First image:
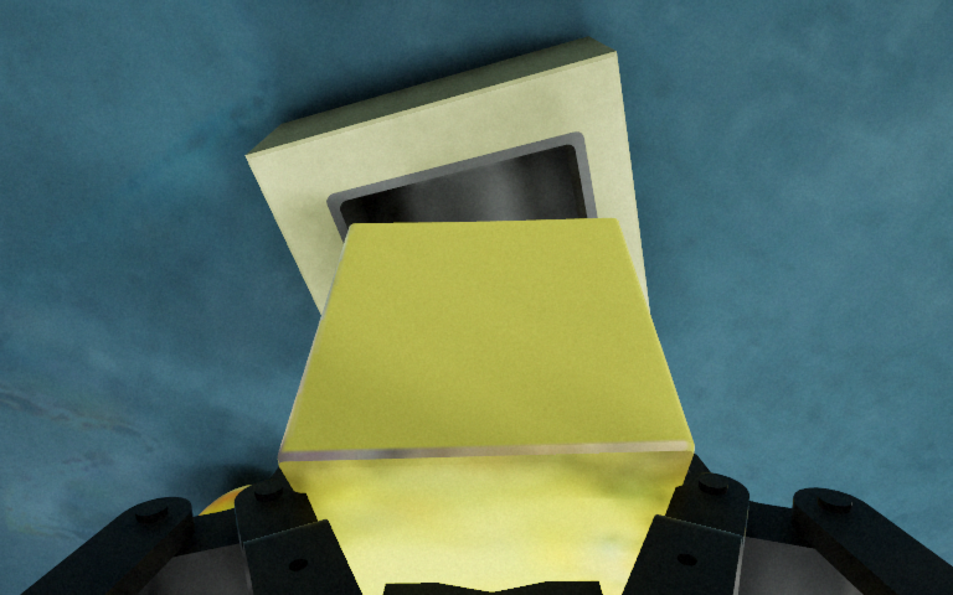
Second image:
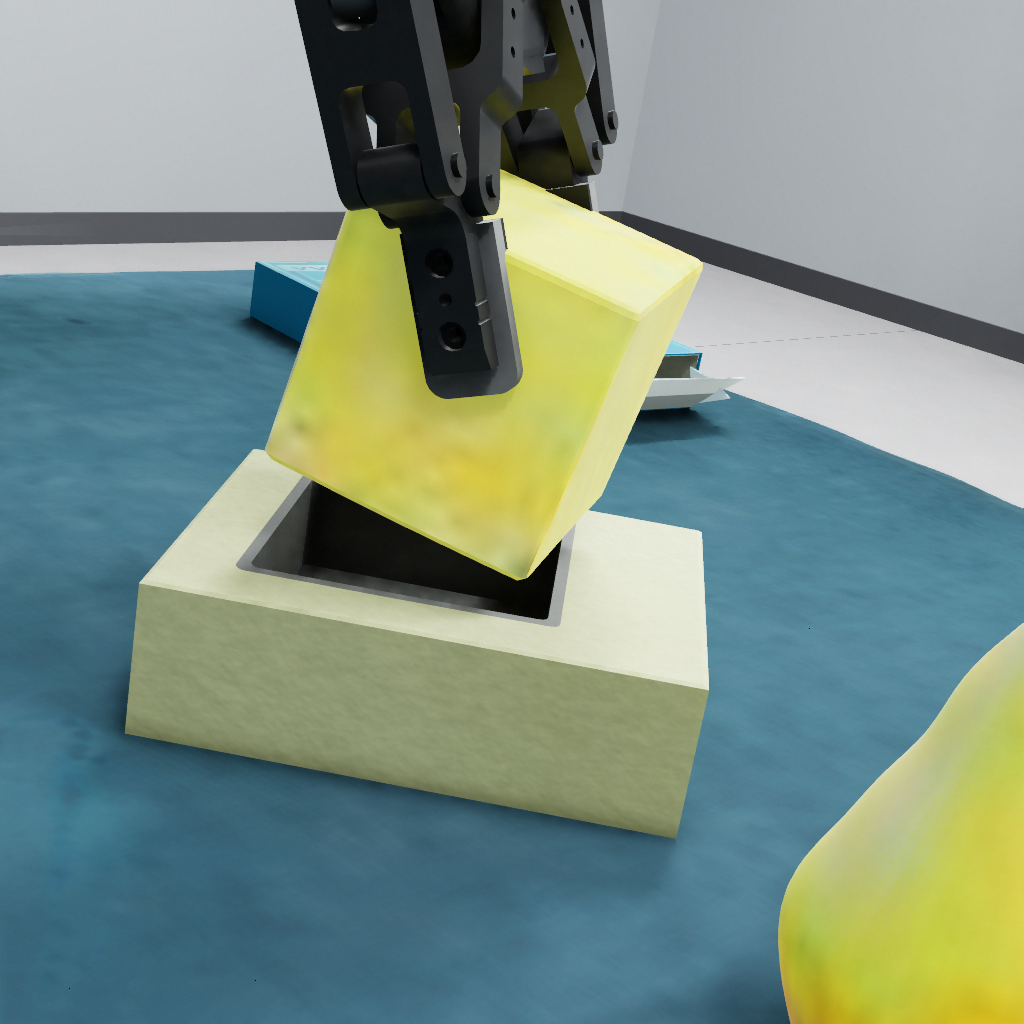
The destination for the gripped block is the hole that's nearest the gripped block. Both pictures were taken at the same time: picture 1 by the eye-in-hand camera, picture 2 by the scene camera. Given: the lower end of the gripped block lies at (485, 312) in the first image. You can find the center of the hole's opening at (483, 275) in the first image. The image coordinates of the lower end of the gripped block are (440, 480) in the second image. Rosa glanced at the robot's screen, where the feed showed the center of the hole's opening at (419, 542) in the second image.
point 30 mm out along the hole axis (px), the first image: (486, 325)
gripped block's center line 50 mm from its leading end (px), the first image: (488, 458)
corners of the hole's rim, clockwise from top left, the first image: (337, 203), (573, 140), (608, 338), (411, 383)
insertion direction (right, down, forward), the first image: [-0.02, -0.50, 0.86]
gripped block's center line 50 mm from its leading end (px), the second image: (508, 302)
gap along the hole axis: 17.9 mm
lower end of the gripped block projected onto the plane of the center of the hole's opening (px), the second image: (430, 545)
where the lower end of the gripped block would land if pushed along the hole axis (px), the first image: (483, 284)
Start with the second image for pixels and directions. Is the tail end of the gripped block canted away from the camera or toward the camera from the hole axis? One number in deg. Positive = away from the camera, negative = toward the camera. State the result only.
-5
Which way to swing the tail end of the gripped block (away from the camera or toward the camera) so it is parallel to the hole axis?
away
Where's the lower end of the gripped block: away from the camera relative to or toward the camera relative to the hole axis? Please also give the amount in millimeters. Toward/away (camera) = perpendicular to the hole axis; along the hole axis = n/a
toward, 1.0 mm
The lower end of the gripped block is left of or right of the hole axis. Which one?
right
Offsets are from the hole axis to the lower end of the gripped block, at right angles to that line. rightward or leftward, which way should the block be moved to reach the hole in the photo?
leftward
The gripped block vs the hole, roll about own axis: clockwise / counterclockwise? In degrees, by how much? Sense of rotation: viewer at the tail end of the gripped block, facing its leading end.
clockwise, 13 degrees
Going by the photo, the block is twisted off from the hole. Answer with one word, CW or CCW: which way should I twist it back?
CCW
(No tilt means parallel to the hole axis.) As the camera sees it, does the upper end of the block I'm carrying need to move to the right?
No
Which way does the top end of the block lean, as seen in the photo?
Right
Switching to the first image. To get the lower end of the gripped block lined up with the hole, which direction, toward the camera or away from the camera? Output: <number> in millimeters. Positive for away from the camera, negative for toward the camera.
-3.1
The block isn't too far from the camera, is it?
Yes, it is.
